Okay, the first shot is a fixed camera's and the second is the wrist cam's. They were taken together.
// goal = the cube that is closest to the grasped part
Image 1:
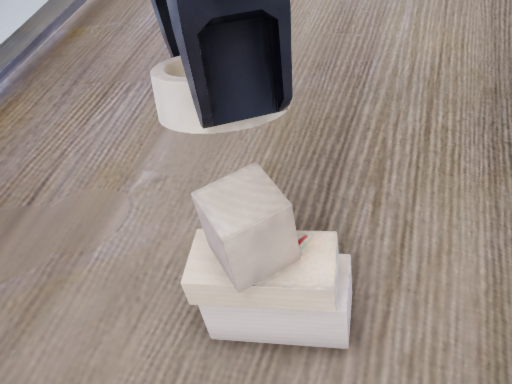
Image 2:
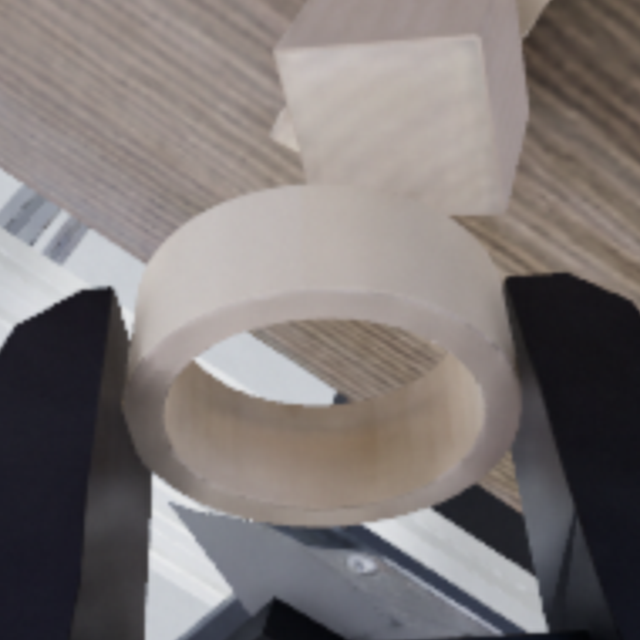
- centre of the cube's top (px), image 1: (240, 197)
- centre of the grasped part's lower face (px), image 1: (224, 110)
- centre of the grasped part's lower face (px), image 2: (320, 317)
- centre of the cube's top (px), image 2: (390, 135)
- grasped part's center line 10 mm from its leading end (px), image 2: (323, 386)
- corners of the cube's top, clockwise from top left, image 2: (270, 49), (484, 33), (506, 218), (311, 222)
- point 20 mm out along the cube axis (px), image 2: (358, 213)
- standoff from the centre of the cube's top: 0.0385 m
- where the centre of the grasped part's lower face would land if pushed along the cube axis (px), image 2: (389, 148)
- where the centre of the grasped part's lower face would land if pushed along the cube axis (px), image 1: (245, 196)
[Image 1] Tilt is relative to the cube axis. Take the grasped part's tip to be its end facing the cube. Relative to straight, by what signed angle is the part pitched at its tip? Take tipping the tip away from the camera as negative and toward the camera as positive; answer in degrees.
+17°
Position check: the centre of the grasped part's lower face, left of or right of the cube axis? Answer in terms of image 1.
right
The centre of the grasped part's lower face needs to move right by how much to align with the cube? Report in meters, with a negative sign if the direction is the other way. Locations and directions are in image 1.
-0.0021
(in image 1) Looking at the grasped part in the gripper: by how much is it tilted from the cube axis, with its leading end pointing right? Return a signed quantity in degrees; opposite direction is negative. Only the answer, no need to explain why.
-6
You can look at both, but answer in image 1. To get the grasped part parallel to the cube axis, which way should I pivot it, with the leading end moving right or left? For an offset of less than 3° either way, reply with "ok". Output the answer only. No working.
right
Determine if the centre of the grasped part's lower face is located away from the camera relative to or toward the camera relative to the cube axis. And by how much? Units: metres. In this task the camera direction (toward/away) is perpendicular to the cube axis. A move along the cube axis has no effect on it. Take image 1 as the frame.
0.0001 m away
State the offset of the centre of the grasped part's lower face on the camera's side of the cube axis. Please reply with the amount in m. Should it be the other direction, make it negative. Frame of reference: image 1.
-0.0001
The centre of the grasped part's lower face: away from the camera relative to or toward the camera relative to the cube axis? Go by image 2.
away
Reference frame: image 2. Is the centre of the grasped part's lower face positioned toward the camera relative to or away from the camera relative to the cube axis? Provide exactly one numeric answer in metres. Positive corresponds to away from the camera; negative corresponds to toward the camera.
0.0020
